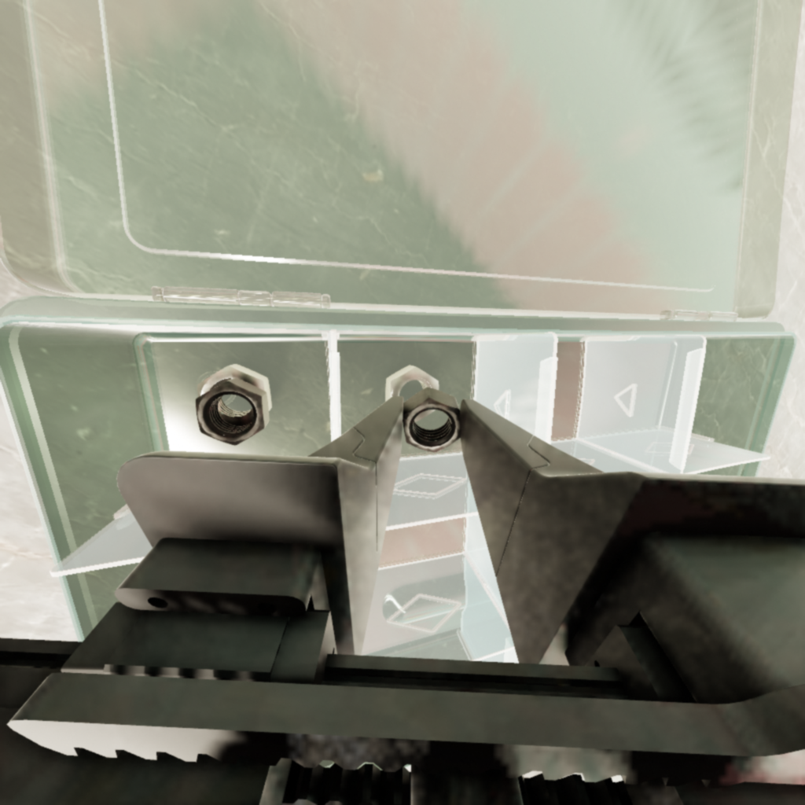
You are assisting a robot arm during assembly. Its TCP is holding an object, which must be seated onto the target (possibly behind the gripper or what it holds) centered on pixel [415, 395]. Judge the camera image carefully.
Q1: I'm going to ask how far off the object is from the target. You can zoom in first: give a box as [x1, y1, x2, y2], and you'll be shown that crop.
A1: [360, 340, 480, 460]
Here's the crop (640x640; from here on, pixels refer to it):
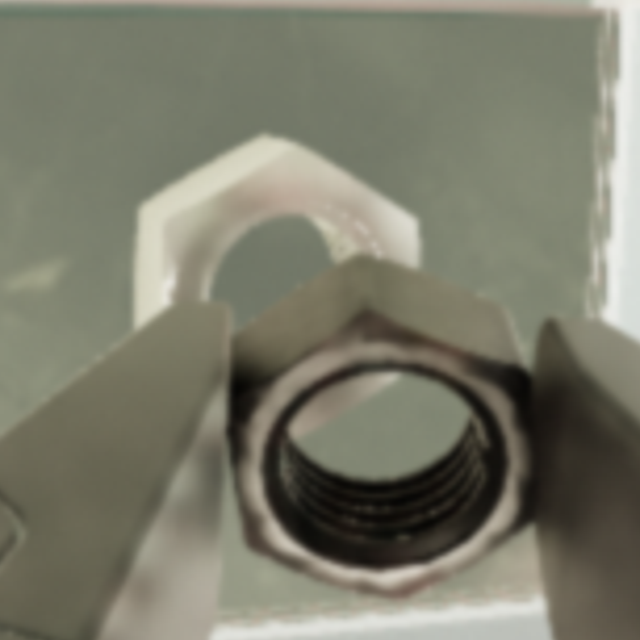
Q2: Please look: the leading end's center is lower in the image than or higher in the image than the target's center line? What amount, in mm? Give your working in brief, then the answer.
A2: Leading end at (373, 389), target at (294, 299)
Gap along the axis ≈ 17.7 mm
Pushed straight on, it lands at (300, 339)
Its miss has a component of 40.2 px toward the bottom of the picture
Scale that way ≈ 11.4 px/mm
Offset = 40.2 / 11.4 = 3.5 mm
So: Lower, 3.5 mm
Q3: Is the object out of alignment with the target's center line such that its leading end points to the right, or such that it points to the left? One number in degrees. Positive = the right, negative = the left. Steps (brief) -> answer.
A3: Leading end at (373, 389)
10 mm back along its center line: (382, 459)
If it were straight, that would be at (425, 424)
The difference has a component of 38.0 px to the left
At about 13.58 px/mm, that's 38.0 / 13.58 = 2.8 mm
Its back end leans asin(2.8 / 10) = 16° that way, so its leading end points to the right
So: 16
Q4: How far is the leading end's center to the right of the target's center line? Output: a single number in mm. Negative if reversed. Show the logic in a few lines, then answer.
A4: Leading end at (373, 389), target at (294, 299)
Gap along the axis ≈ 17.7 mm
Pushed straight on, it lands at (300, 339)
Its miss has a component of 5.6 px to the right
Scale that way ≈ 11.1 px/mm
Offset = 5.6 / 11.1 = 0.5 mm
So: 0.5
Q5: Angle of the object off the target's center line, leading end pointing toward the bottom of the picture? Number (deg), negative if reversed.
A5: -14
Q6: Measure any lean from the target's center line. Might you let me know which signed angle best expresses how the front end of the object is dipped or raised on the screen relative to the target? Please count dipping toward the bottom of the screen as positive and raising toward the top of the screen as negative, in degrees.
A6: -14°
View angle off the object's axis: 29 deg
